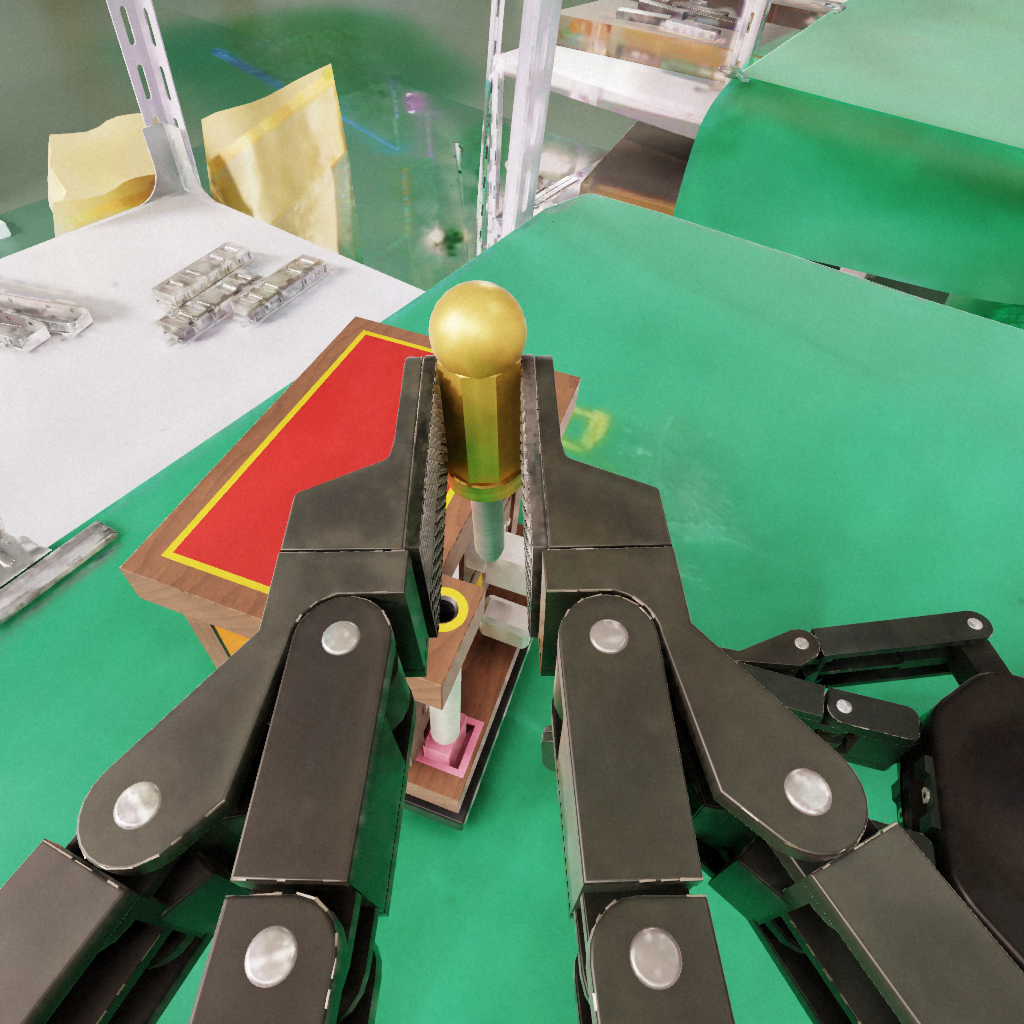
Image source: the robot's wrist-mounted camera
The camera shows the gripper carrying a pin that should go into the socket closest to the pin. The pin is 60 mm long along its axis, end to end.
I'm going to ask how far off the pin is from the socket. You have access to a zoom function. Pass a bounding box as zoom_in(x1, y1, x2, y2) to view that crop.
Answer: zoom_in(360, 390, 660, 690)
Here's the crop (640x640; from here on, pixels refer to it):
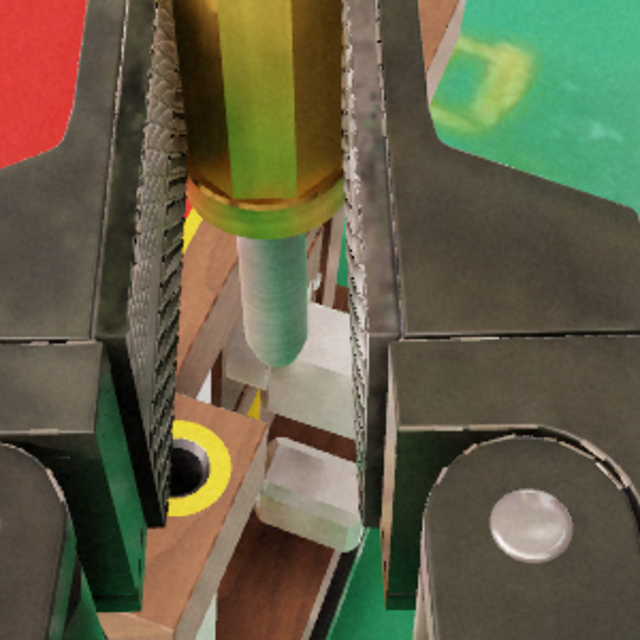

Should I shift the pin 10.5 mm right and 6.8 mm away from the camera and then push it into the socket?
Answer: Not yet. That move goes the wrong way. Swing the pin's upper end 5 deg right, pivoting on its bottom. Shift the pin 10.5 mm left and 6.8 mm away from the camera. Then slide it straight in.

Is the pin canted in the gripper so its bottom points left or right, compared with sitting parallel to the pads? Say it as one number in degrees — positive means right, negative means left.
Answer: 0
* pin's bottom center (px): (277, 351)
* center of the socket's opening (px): (175, 467)
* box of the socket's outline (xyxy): [144, 441, 206, 494]
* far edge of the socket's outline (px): (176, 440)
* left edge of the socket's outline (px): (144, 466)
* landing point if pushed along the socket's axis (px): (264, 519)
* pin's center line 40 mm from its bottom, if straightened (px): (303, 31)
